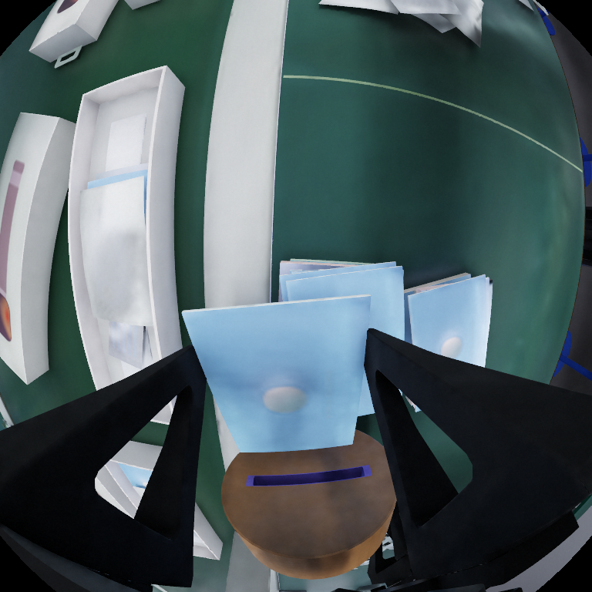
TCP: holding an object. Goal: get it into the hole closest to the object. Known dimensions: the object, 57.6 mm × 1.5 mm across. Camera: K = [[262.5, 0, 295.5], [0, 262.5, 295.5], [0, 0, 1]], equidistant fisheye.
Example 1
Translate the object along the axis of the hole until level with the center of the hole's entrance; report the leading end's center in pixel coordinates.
[301, 479]

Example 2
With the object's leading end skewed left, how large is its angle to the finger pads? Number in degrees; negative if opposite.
1

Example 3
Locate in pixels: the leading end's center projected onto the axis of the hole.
[303, 448]

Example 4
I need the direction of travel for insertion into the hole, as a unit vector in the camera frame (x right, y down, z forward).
[0.12, 0.96, 0.24]

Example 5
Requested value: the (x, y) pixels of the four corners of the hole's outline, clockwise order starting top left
[254, 475], [362, 466], [365, 476], [252, 485]

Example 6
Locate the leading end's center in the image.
[296, 449]

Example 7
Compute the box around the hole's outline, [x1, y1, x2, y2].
[252, 466, 365, 485]

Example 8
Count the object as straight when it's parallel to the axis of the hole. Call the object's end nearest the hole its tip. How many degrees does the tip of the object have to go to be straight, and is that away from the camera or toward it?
15°, toward the camera

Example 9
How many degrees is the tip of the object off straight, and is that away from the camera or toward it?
15°, away from the camera

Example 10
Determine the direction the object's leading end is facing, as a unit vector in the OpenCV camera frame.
[0.08, 0.87, 0.48]

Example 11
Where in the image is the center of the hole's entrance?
[308, 478]
